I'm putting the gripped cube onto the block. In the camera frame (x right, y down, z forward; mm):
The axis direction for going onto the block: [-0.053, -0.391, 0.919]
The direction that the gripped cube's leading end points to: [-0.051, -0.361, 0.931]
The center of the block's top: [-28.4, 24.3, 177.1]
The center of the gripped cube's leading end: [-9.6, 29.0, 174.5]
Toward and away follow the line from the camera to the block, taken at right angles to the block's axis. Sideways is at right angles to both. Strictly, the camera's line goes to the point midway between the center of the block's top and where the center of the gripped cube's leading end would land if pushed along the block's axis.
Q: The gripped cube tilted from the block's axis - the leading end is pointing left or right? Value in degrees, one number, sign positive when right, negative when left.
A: 0
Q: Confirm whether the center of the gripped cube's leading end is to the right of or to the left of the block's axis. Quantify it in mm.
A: right, 18.8 mm
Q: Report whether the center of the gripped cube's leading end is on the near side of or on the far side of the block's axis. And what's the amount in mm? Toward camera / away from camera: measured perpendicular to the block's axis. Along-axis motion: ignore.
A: far side, 1.1 mm
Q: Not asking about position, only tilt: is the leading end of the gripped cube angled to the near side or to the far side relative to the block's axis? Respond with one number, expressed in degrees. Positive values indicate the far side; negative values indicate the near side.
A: +2
